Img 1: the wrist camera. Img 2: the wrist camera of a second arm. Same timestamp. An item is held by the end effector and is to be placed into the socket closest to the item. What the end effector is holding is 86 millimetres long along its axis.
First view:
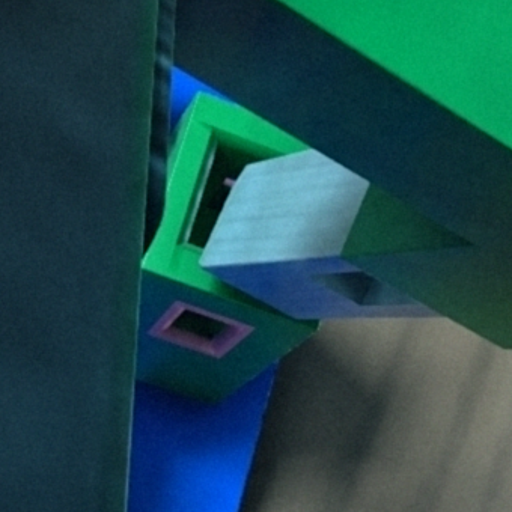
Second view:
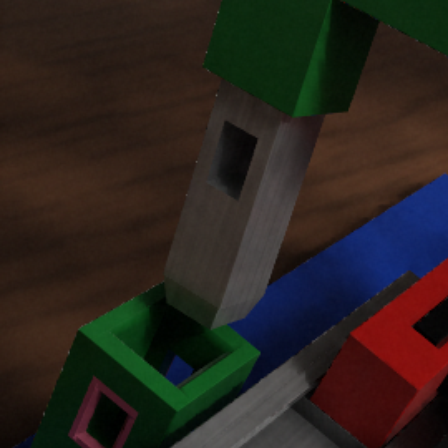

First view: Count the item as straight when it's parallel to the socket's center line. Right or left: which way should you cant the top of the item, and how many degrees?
Left, 9.2 degrees
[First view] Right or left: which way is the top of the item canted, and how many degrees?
Right, 9.2 degrees
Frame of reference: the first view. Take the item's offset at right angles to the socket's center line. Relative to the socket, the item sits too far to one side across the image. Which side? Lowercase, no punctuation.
left
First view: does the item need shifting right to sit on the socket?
yes
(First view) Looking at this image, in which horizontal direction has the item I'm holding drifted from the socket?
To the left.
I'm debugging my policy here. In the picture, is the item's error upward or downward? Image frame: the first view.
Downward
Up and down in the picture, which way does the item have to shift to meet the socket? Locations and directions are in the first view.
Up
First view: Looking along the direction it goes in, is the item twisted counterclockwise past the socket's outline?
No.
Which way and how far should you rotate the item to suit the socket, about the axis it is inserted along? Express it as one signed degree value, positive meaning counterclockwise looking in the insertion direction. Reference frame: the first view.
+4.7°
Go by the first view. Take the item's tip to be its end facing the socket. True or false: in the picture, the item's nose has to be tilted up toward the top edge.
False
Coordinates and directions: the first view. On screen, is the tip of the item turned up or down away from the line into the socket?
up
